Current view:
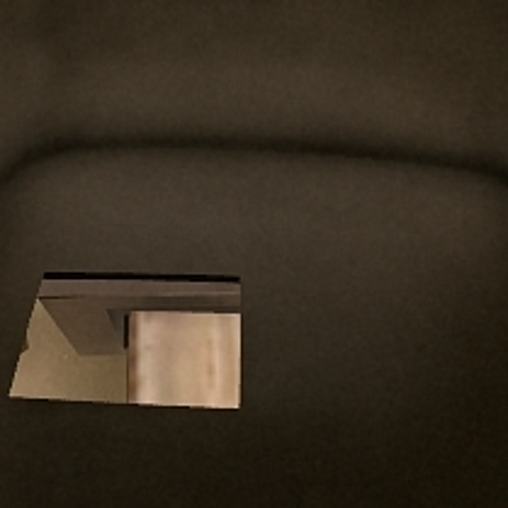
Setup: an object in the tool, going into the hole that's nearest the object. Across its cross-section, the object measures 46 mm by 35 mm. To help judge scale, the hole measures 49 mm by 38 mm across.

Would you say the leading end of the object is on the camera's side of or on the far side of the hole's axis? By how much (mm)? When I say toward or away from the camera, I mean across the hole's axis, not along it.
Unclear from this view: probably between 9 mm to the camera's side and 1 mm to the far side. A closer look or another angle would help.
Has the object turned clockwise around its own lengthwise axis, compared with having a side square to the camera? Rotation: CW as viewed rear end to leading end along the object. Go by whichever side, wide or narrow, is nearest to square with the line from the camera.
yes
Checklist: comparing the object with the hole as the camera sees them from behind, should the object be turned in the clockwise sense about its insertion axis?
No
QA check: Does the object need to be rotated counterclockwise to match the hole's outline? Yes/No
Yes
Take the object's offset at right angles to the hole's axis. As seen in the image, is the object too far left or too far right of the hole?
Too far right
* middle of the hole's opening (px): (195, 329)
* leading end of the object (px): (206, 334)
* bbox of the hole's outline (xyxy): [105, 305, 285, 349]
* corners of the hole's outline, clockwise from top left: (105, 308), (285, 305), (267, 347), (123, 349)
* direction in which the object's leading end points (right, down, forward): [-0.01, -0.96, 0.28]
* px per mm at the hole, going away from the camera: 1.1
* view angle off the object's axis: 71°
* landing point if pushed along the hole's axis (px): (206, 325)
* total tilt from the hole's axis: 1°
